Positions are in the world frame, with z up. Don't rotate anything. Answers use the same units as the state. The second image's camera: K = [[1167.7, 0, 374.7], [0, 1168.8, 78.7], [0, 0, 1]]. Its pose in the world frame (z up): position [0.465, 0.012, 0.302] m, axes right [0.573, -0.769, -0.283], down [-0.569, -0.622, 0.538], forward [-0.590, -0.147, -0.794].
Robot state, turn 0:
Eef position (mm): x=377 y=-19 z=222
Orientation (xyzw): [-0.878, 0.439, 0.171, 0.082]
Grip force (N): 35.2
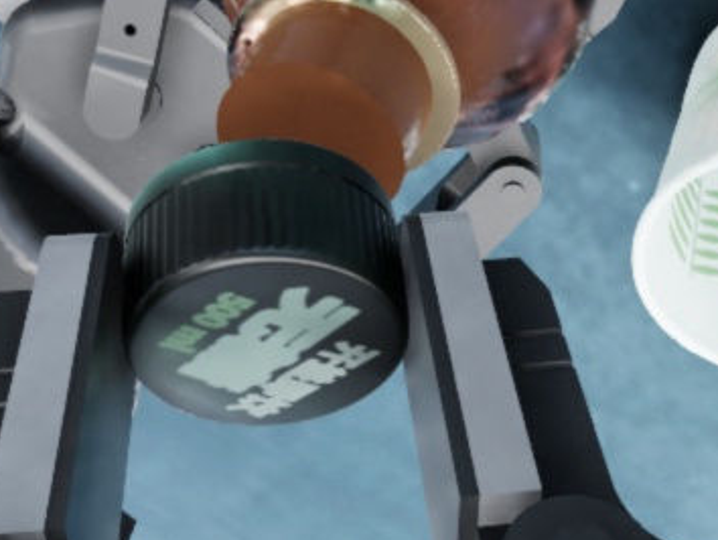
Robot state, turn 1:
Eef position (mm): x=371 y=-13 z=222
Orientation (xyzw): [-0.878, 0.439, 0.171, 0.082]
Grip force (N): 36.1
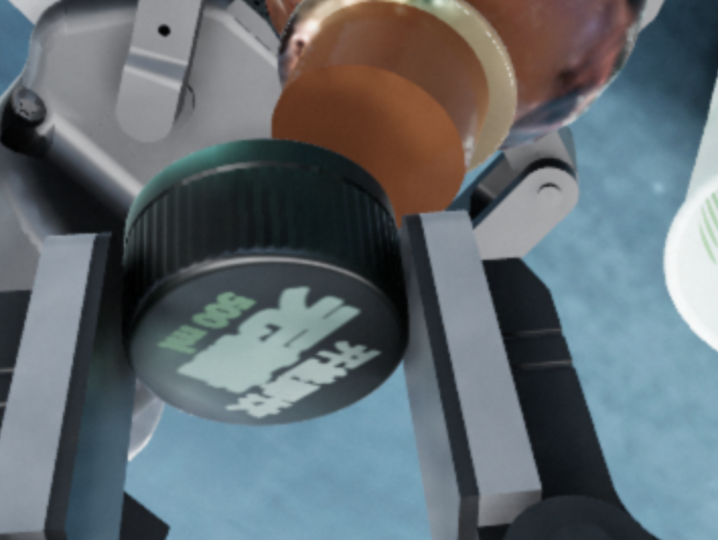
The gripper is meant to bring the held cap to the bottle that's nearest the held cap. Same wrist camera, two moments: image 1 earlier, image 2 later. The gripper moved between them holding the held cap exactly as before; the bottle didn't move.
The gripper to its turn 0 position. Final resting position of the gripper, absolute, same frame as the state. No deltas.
x=377 y=-19 z=222

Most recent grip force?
36.1 N
